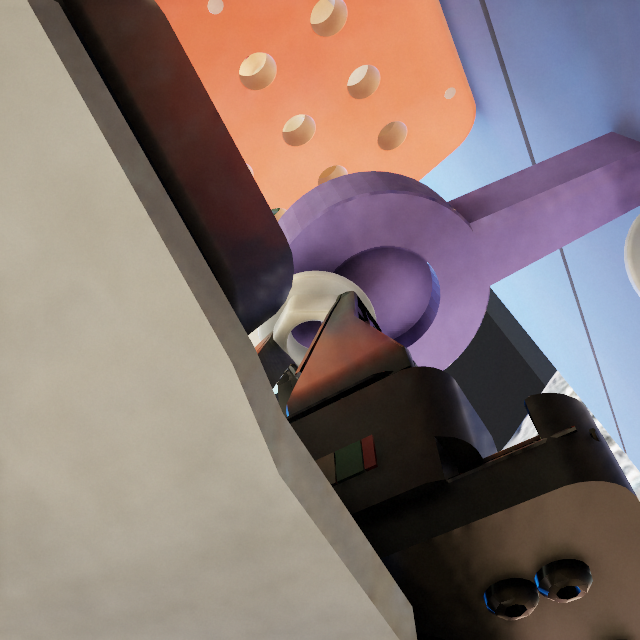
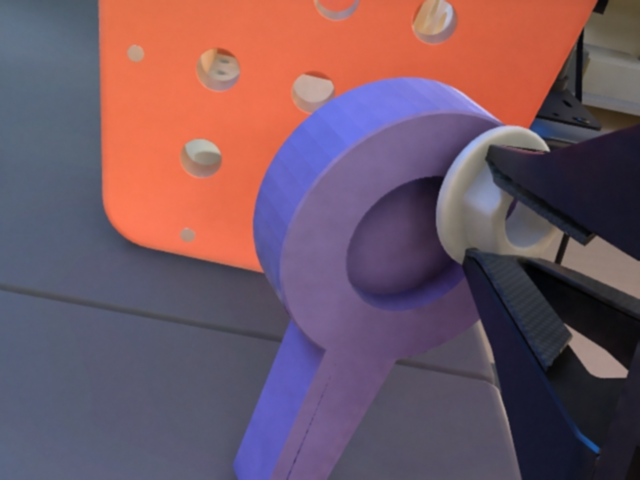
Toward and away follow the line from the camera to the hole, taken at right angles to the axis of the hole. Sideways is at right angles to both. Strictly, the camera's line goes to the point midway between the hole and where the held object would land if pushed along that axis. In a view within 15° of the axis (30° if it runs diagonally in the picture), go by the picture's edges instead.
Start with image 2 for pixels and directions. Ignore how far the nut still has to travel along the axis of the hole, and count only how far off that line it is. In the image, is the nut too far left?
No
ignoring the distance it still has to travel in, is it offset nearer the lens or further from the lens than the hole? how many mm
nearer the lens, 1.2 mm
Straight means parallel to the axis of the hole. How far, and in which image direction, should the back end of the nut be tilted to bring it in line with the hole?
12° to the left
